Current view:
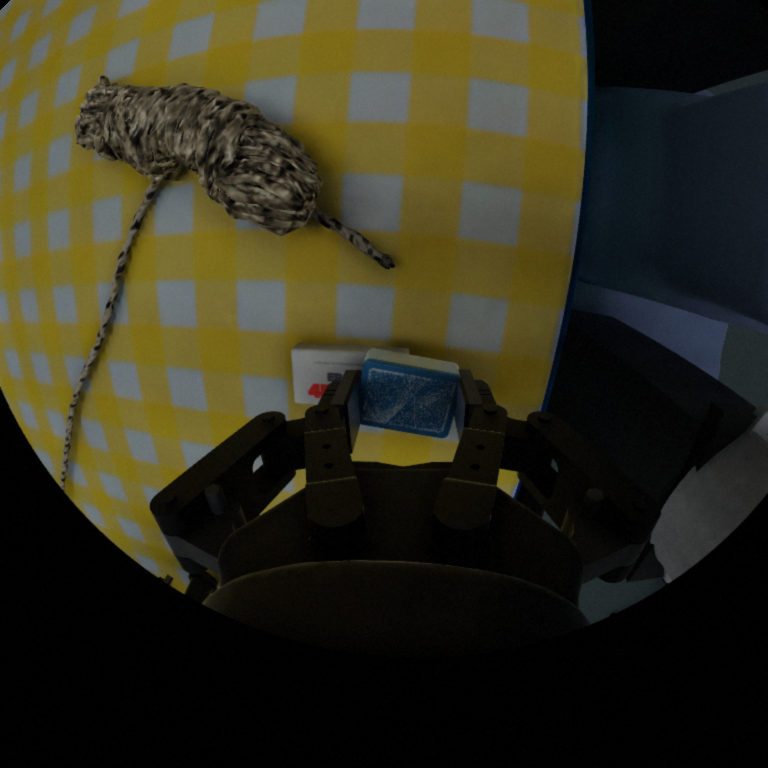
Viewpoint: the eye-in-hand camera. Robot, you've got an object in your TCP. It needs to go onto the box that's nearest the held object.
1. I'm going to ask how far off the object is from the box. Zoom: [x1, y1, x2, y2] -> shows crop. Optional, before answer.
[200, 130, 560, 490]
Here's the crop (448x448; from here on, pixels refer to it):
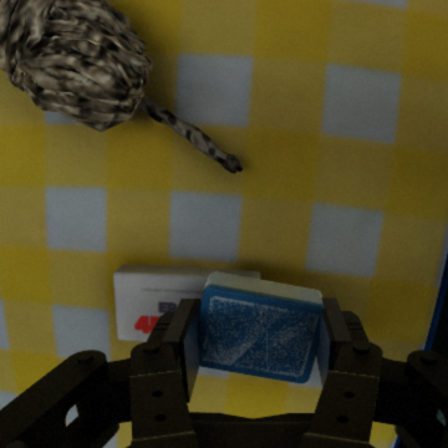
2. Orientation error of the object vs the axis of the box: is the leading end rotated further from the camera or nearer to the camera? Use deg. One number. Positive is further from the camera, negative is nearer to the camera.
0
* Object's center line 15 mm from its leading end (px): (258, 333)
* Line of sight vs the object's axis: 24 degrees
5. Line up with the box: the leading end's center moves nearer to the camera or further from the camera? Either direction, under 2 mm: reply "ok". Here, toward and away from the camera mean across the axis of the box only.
Further
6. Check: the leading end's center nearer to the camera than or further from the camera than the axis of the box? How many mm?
Nearer, 8 mm
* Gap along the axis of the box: 6 mm
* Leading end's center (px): (259, 316)
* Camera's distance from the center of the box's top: 18.5 cm
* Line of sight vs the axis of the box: 25 degrees
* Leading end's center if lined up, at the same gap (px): (181, 318)
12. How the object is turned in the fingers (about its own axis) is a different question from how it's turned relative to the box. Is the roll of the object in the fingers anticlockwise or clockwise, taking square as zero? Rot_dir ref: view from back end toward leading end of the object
Clockwise
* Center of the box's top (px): (184, 312)
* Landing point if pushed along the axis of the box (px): (259, 309)
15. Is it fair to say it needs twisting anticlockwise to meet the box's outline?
Yes
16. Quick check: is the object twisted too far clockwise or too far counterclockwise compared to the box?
clockwise
